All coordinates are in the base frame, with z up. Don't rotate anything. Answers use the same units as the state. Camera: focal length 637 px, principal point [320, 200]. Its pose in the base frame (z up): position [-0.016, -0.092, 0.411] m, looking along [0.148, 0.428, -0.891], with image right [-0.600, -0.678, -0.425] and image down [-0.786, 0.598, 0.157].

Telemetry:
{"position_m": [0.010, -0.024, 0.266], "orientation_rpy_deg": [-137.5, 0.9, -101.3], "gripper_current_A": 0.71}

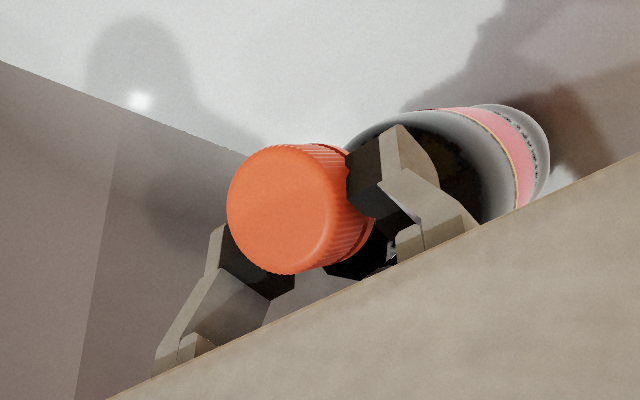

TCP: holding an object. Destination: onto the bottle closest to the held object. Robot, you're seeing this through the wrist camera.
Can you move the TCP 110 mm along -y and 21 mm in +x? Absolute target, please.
[0.031, -0.134, 0.266]

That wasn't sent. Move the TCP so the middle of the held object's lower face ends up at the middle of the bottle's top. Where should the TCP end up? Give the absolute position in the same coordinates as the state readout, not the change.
[0.001, -0.019, 0.255]
